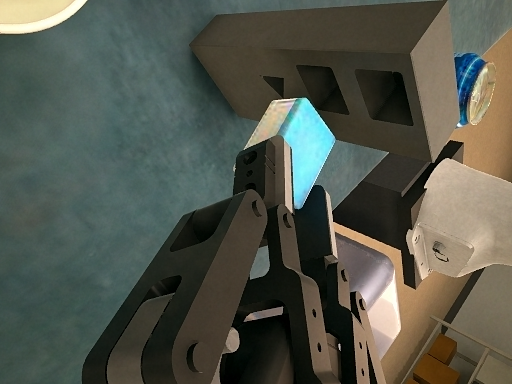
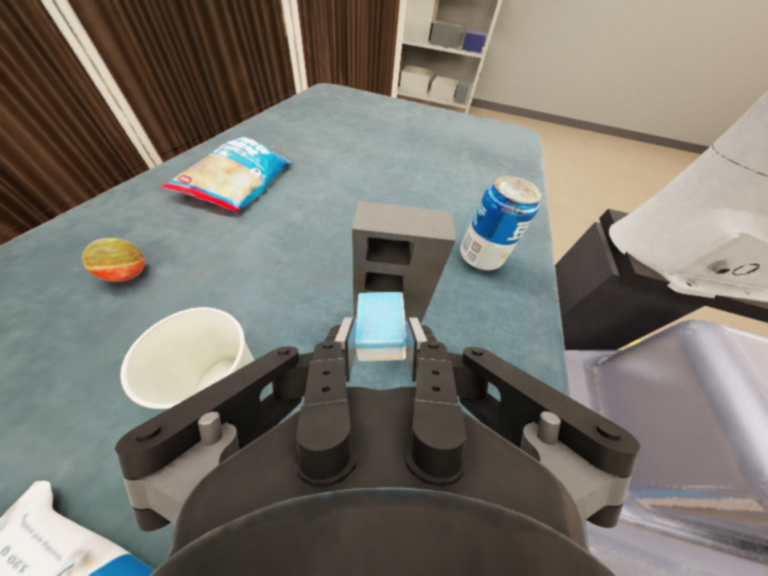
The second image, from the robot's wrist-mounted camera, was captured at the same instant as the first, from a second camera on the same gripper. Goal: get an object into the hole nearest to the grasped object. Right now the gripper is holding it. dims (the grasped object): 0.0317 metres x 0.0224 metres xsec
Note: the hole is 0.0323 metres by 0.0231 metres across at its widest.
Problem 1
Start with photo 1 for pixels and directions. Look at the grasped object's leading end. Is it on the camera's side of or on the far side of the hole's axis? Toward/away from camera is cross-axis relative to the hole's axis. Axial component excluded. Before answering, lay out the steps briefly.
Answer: Photo 1: leading end at (305,118), hole at (323,90)
Photo 2: leading end at (381,301), hole at (384,283)
Let g be the gap along the axis, d the offset away from photo 1's camera, and s the offset to the right in photo 1
s ≈ 1.5 mm
In photo 1 it looks 15.7 mm out along the axis: 0.84 g + 0.54 d = 15.7
In photo 2 it looks -1.7 mm across the axis (right is positive): 0.67 d + 0.74 s = -1.7
Solving: g = 21.4 mm, d = -4.2 mm
Answer: Camera's side
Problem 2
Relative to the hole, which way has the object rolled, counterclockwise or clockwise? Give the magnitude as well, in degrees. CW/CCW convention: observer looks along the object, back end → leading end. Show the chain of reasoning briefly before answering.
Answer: Across its leading end, its midline runs from (288,97) to (320,138)
Matched to the hole, that would run from (291,96) to (317,138)
So it's rolled about 7° counterclockwise
Answer: 7 degrees counterclockwise
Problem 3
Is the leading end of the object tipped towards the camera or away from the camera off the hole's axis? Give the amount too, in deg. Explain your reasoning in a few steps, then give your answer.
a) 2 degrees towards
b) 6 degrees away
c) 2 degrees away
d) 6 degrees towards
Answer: If it were straight, the object would be seen about 62° from end-on
It's seen about 60° from end-on
Its back end leans 62 - 60 = 2° towards the camera, so its leading end points away from the camera
Answer: c
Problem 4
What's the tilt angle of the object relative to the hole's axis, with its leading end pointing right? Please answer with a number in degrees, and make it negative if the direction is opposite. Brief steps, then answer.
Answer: Leading end at (305,118)
10 mm back along its center line: (296,134)
If it were straight, that would be at (293,133)
The difference has a component of 2.8 px right
At about 2.05 px/mm, that's 2.8 / 2.05 = 1.4 mm
Its back end leans asin(1.4 / 10) = 8° that way, so its leading end points left
Answer: -8
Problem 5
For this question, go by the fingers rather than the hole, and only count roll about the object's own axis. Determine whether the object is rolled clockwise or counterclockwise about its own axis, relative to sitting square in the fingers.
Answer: Counterclockwise
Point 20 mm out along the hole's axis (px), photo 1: (301,118)
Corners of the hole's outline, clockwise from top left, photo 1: (294,64), (331,67), (350,115), (316,109)
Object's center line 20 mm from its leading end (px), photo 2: (381,323)
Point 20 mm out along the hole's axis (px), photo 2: (383,303)
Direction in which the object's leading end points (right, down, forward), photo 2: [-0.01, -0.71, 0.71]
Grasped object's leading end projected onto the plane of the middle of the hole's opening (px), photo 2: (382,279)
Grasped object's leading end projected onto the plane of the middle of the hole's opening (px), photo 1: (328,88)
